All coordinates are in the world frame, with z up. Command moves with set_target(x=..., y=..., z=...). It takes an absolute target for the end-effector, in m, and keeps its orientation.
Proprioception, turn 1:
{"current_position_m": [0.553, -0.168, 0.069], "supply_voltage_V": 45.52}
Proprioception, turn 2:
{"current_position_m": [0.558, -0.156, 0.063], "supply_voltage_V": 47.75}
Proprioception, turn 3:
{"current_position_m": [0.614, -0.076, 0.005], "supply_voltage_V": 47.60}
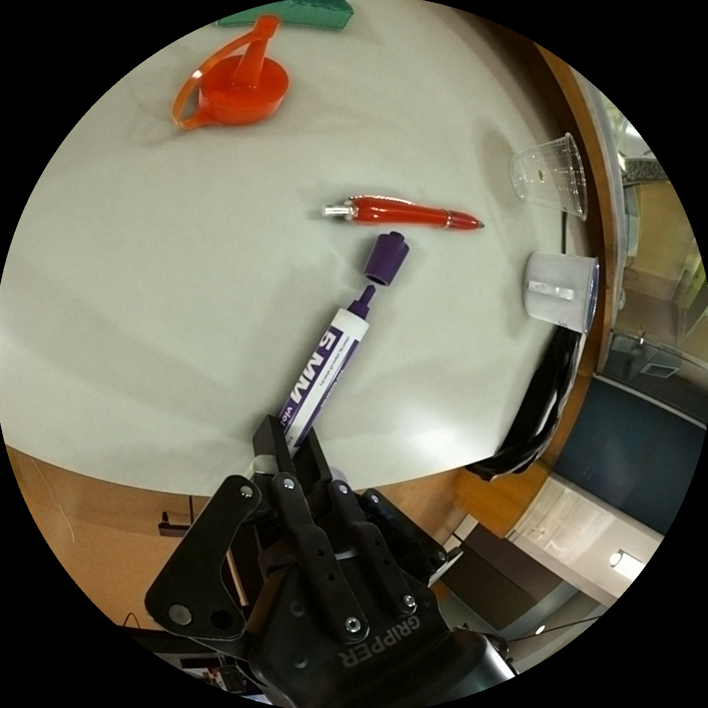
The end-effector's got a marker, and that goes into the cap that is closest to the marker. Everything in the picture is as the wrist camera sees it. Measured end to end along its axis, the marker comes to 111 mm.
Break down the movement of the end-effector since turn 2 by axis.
[0.056, 0.080, -0.058]
